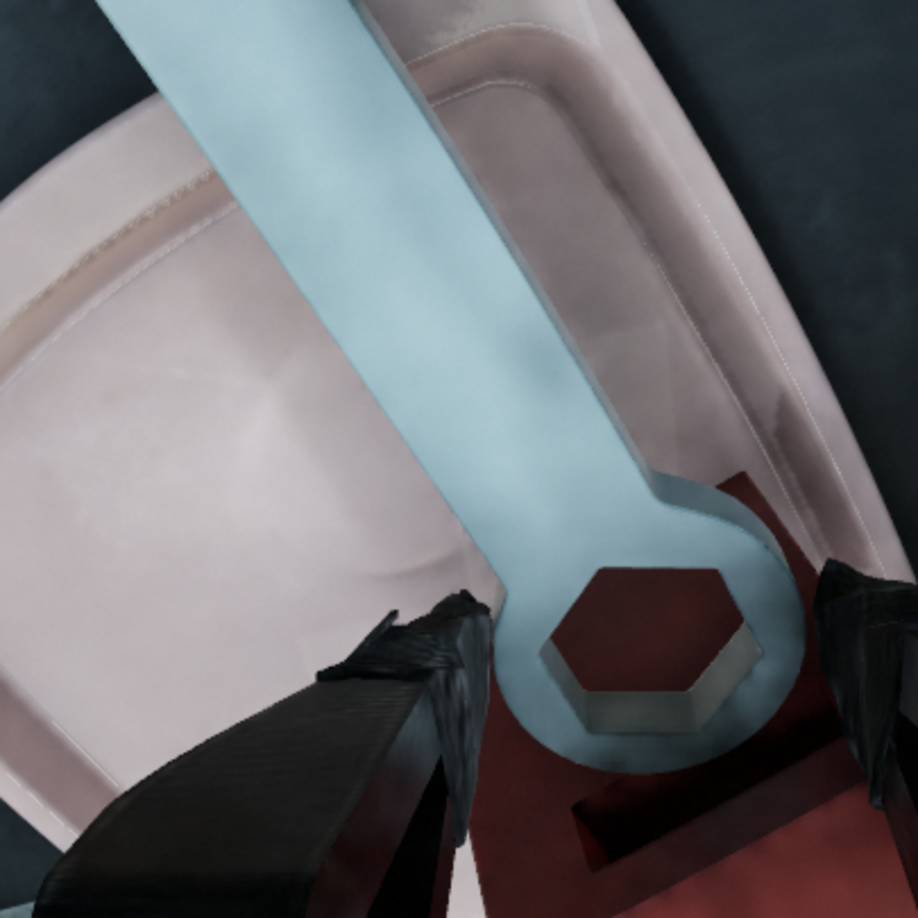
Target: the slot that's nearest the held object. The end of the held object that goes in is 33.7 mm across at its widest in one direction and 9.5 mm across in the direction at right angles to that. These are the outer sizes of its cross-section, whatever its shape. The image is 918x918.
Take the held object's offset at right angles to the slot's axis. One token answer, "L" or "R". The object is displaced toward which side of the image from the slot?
R
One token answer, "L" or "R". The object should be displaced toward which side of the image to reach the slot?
L
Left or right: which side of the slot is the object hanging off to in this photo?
right
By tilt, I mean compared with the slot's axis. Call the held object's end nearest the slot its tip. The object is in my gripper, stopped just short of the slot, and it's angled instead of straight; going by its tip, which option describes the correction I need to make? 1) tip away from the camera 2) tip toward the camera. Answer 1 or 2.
1
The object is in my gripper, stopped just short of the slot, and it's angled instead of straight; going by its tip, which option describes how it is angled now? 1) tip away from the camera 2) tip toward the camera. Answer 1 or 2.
2
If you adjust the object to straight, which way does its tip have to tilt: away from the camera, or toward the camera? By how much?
Away from the camera, 6 degrees
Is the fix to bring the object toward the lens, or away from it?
Toward the lens, 4.0 mm.
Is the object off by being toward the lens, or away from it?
Away from the lens, 4.0 mm.
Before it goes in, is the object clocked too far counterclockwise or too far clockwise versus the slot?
clockwise
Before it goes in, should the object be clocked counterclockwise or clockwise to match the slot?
counterclockwise
